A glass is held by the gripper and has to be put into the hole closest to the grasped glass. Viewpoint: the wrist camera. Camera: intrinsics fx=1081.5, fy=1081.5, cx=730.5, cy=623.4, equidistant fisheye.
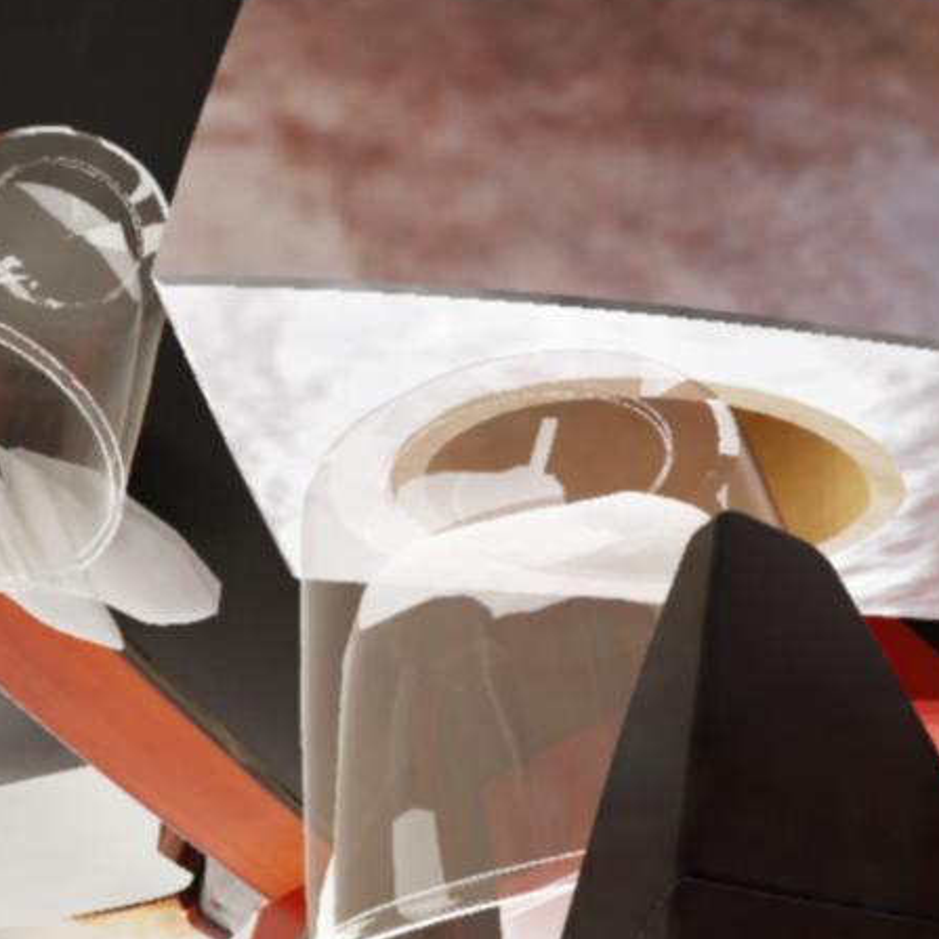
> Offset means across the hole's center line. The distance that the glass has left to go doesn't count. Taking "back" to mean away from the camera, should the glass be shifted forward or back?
back
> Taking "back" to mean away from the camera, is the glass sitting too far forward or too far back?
too far forward
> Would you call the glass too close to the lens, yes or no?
Yes
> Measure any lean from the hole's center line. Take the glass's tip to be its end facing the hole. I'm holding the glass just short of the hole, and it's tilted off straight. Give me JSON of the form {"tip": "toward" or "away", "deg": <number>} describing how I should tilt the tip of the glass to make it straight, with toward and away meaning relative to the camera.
{"tip": "toward", "deg": 8}
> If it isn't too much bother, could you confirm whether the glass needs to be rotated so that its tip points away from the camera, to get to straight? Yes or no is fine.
No
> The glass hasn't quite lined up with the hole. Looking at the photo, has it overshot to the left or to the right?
It has overshot to the left.
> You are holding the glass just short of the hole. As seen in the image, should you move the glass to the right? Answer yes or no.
Yes
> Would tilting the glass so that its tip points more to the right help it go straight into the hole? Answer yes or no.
yes
